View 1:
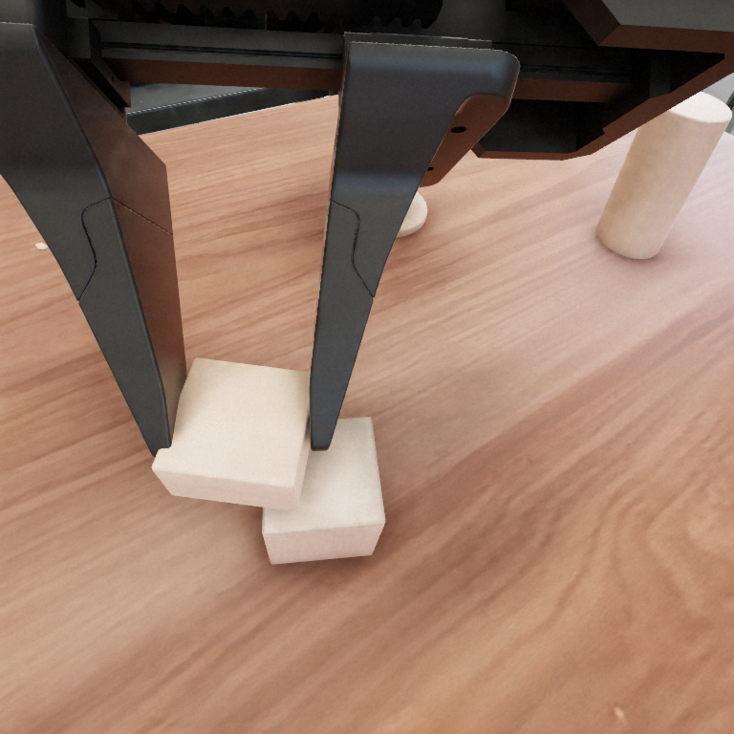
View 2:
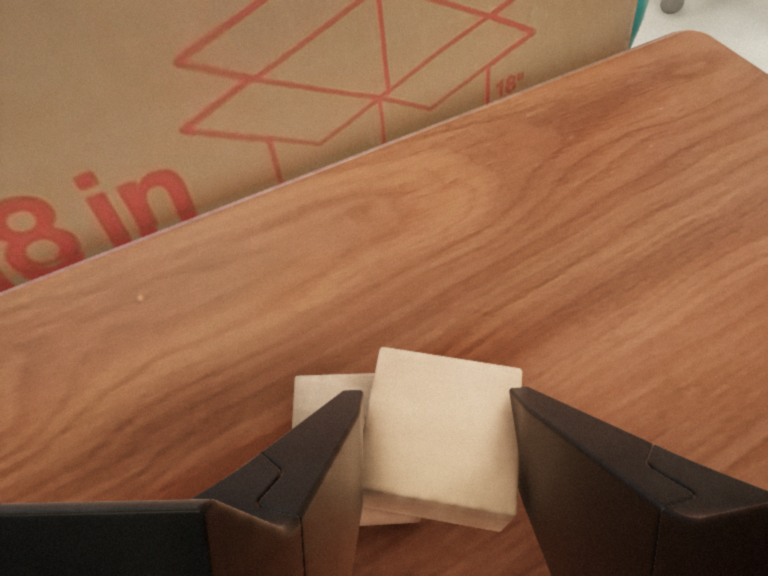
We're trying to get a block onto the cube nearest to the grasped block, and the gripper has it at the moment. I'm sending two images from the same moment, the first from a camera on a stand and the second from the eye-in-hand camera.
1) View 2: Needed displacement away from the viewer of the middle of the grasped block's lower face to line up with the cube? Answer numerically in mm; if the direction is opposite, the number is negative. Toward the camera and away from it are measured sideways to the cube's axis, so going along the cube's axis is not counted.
4.2

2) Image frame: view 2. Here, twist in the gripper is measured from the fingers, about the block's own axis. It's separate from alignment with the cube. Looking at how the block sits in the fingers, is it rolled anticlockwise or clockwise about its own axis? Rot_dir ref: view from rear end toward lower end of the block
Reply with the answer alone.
Clockwise

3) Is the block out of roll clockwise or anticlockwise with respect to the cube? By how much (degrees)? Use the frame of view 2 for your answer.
Clockwise, 12°

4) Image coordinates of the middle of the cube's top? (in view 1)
[321, 469]

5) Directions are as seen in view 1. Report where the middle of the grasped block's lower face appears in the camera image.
[249, 447]

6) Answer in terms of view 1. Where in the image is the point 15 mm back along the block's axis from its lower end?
[240, 417]

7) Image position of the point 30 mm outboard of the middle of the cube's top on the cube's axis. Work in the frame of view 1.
[322, 406]

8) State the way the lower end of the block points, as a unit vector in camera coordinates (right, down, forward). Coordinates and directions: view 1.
[-0.08, 0.58, 0.81]

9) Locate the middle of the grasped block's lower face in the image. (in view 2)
[436, 448]

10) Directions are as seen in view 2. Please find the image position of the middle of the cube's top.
[355, 432]

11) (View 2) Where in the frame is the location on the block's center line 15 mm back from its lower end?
[441, 424]

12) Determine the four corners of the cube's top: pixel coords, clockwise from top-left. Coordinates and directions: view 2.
[294, 374], [415, 369], [424, 499], [286, 504]

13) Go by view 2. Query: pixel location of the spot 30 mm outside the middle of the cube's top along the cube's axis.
[345, 378]

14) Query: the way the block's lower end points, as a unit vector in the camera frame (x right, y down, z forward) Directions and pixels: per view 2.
[0.01, 0.56, 0.83]

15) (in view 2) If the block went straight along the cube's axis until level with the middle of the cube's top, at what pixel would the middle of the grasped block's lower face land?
[435, 454]

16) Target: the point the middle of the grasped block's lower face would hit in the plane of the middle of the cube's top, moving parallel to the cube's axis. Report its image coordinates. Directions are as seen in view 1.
[251, 454]

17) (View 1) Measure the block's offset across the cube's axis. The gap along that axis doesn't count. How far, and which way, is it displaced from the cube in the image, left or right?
16.6 mm left

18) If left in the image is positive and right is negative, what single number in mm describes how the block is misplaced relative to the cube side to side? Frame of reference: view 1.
+16.6 mm
